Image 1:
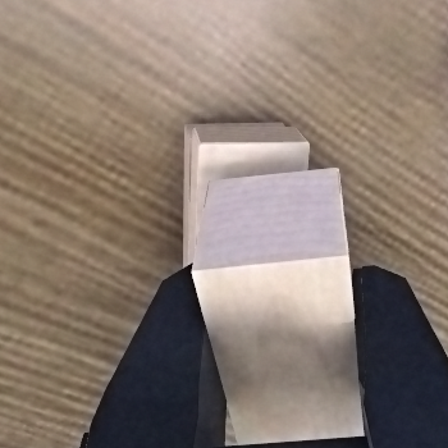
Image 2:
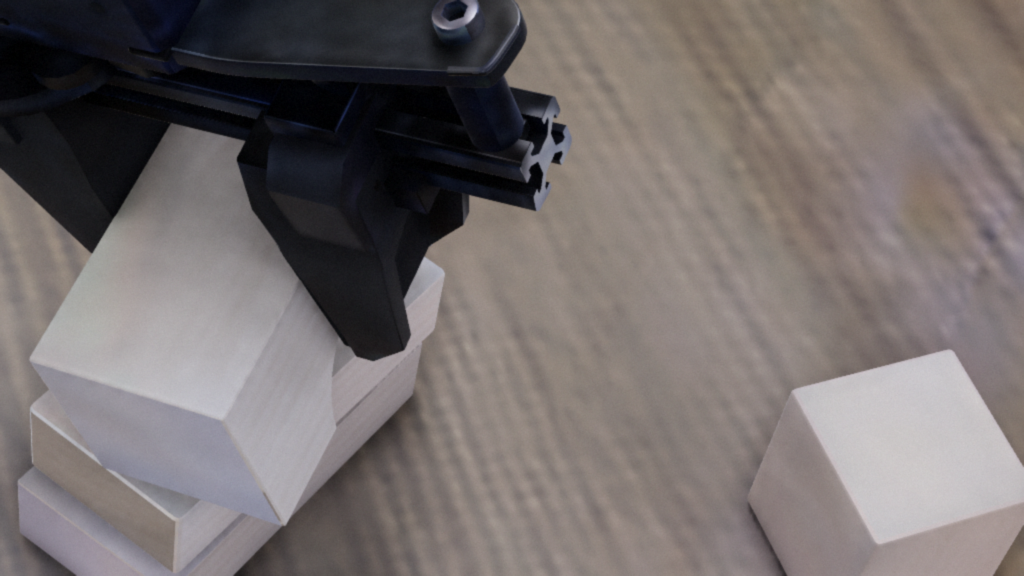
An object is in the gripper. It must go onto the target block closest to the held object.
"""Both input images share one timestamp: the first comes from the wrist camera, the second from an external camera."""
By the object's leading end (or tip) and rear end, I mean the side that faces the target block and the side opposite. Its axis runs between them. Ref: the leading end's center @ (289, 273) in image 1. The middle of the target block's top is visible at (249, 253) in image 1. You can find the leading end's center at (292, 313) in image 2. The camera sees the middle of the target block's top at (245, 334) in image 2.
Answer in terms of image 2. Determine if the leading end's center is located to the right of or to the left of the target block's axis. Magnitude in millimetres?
Right, 6.4 mm
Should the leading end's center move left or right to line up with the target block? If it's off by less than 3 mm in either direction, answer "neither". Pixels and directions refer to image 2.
Left
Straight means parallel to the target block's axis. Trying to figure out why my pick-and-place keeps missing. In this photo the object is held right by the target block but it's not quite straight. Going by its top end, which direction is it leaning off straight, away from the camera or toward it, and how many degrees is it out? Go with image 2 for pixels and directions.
Toward the camera, 5°
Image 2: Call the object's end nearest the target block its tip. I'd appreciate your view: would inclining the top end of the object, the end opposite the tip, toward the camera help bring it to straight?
No
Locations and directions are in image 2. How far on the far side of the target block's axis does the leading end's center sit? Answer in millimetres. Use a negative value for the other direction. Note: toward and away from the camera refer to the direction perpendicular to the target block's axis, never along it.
-4.5
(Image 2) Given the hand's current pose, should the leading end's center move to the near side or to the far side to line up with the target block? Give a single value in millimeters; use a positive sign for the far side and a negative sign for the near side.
+4.5
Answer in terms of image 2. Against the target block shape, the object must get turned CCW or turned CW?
CW
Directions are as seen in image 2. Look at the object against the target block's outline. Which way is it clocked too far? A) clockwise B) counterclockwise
B
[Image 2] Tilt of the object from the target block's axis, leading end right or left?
Right
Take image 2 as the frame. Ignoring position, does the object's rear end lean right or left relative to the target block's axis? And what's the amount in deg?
Left, 19°
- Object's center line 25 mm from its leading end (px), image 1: (289, 358)
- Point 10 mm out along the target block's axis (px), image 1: (257, 272)
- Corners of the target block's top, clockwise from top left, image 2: (23, 404), (304, 169), (450, 270), (179, 523)
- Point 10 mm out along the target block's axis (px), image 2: (249, 293)
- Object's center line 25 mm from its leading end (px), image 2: (241, 213)
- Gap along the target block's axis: 12.0 mm
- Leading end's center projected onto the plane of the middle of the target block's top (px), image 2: (287, 363)
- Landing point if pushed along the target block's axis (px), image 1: (278, 250)
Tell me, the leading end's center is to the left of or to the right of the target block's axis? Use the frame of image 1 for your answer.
Right
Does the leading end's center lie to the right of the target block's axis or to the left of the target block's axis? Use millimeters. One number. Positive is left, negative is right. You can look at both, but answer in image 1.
-7.2
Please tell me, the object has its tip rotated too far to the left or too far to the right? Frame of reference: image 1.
Too far to the right.
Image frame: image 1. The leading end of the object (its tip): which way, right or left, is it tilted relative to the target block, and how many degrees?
Right, 18°
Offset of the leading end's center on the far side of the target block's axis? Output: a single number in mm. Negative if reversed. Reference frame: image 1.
+3.1
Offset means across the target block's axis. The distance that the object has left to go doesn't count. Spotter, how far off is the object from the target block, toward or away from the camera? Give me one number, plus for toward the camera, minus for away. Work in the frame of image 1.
-3.1 mm
